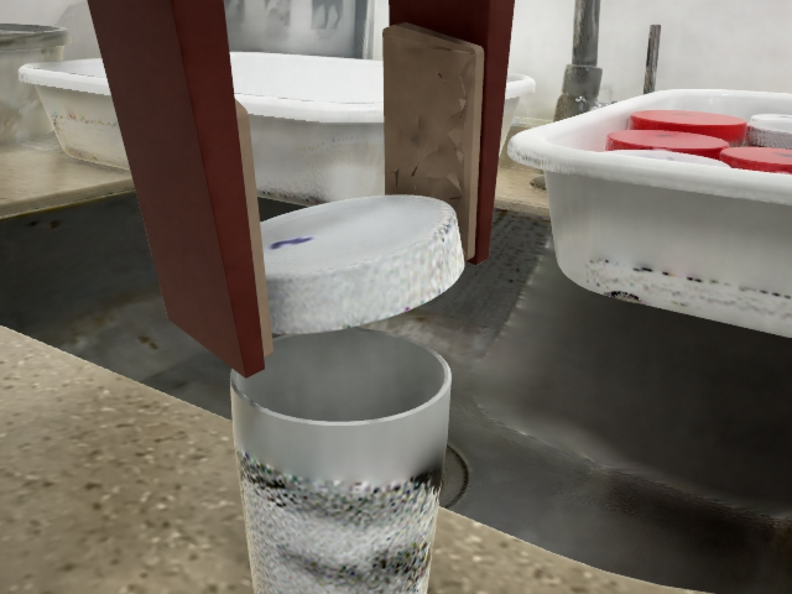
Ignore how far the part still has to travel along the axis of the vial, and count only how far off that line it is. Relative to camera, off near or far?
Far
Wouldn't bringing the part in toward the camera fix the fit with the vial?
Yes
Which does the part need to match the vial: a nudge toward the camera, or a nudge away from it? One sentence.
It needs a nudge toward the camera.
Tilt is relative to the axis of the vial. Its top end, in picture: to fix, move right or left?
right
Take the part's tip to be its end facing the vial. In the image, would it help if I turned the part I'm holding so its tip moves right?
No
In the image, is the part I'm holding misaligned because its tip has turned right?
Yes
